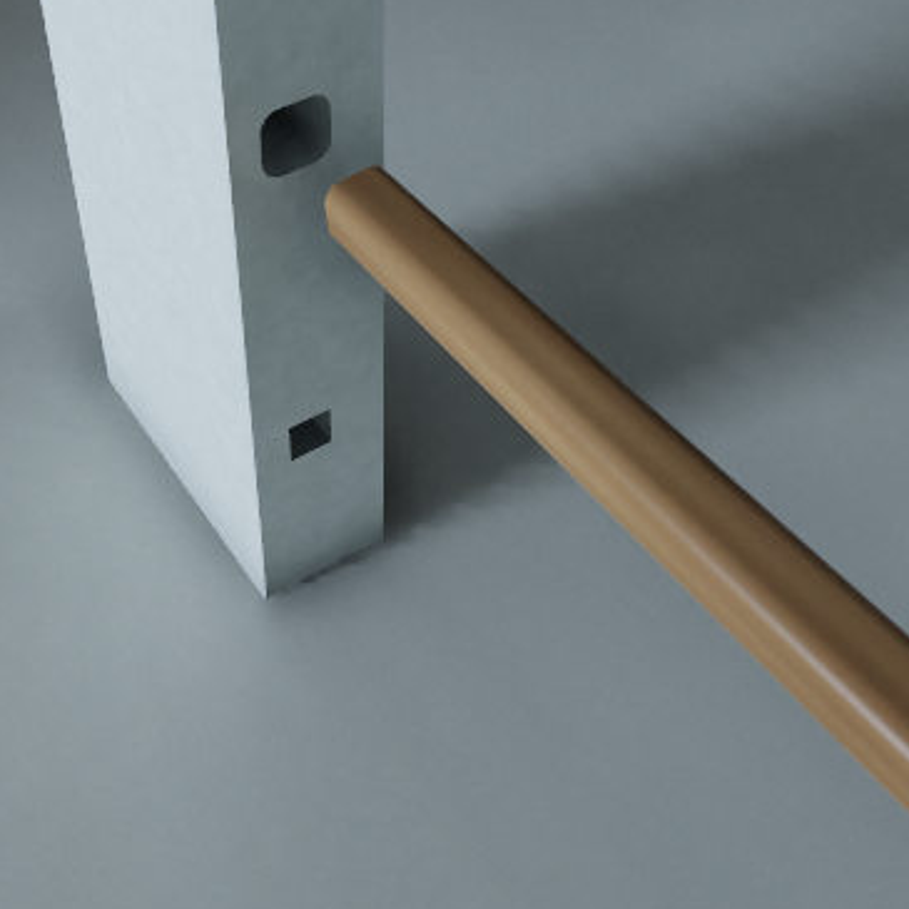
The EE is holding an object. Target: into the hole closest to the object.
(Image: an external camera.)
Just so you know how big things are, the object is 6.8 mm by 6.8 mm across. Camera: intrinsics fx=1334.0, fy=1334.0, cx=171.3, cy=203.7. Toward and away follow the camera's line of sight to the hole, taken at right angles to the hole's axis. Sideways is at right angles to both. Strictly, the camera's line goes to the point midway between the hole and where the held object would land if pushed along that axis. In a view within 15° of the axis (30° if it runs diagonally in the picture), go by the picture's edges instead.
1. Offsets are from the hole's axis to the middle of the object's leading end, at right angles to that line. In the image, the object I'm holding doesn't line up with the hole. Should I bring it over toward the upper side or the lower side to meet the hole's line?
upper
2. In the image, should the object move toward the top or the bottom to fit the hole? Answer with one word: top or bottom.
top
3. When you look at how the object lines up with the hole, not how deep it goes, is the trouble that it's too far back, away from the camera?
Yes
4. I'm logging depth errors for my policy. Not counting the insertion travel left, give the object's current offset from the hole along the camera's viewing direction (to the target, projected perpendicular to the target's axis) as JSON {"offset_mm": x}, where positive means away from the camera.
{"offset_mm": 3.9}
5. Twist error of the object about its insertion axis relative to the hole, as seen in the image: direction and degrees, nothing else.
counterclockwise 6°
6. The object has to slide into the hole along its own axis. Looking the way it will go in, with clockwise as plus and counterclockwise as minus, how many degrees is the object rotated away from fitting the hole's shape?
-6°
